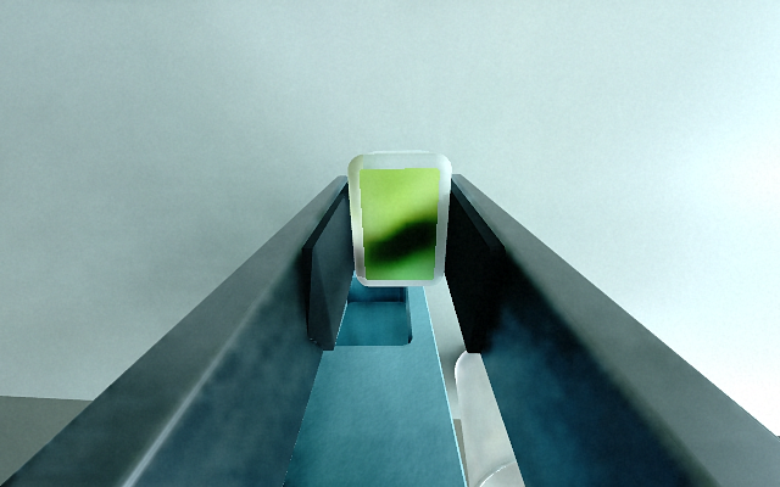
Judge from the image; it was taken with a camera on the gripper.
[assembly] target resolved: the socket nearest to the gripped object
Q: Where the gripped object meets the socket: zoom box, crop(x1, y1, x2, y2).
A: crop(220, 70, 530, 380)
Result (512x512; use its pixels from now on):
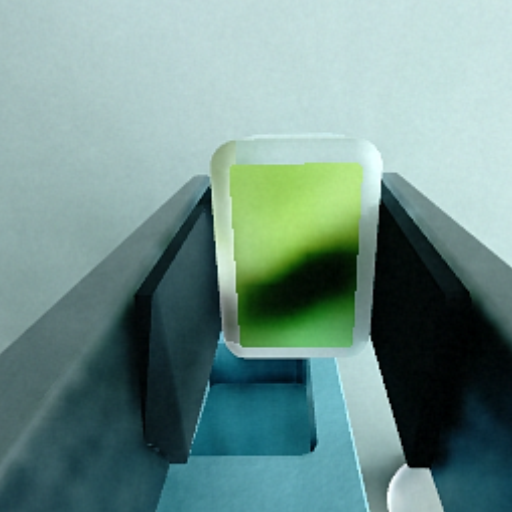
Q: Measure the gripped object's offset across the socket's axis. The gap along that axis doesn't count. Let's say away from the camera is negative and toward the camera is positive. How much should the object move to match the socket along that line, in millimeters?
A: +5 mm
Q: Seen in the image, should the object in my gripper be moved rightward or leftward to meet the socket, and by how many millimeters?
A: Leftward, 14 mm
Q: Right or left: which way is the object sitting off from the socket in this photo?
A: right
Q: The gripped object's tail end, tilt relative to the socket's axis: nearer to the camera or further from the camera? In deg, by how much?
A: 1 degree nearer
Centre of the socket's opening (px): (246, 369)
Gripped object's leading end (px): (295, 304)
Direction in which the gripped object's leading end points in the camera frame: [0.02, 0.93, 0.37]
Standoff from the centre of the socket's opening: 17 mm
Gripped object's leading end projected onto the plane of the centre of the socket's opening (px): (295, 358)
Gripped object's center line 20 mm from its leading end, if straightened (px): (294, 233)
